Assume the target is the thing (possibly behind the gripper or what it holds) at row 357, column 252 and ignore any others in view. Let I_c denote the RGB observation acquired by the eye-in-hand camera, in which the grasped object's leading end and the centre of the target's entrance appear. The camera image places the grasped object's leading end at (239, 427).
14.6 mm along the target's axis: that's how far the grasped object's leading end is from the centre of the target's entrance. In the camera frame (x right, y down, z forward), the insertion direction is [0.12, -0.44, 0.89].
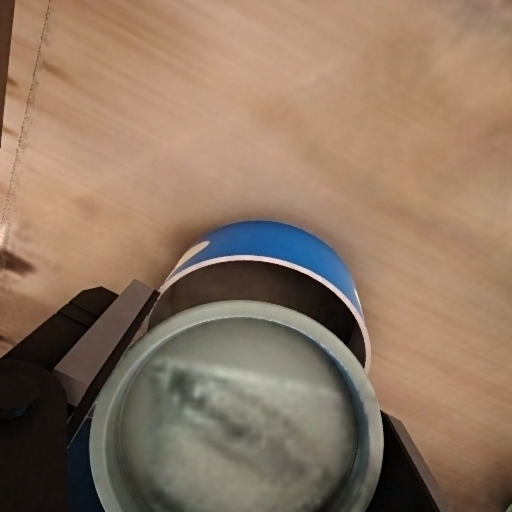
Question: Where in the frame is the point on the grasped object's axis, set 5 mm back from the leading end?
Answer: (238, 439)
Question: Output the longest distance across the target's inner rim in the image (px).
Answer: 222
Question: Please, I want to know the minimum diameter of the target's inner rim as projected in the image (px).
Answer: 168
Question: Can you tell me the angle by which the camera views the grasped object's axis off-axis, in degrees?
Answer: 29.7
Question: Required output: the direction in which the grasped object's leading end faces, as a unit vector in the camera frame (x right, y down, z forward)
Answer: [-0.05, -0.05, 1.00]
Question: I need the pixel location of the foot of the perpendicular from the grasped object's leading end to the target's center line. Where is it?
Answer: (244, 401)
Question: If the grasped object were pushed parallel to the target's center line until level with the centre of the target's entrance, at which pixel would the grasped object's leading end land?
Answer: (247, 382)
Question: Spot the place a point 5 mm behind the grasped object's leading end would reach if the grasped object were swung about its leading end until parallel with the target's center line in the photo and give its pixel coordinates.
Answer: (235, 447)
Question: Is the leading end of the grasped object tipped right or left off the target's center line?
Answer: left
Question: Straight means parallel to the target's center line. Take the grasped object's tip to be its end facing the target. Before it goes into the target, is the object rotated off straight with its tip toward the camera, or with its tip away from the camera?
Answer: It's rotated with its tip away from the camera.
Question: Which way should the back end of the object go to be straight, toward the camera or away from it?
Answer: Away from the camera, by 24.9°.
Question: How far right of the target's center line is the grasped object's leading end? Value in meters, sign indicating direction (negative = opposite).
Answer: 0.000
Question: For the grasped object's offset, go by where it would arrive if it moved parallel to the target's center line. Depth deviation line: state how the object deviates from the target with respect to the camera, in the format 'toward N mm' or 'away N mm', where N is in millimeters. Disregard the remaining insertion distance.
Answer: away 10 mm
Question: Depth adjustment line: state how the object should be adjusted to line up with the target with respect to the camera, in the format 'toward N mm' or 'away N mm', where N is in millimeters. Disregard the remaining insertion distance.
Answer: toward 10 mm
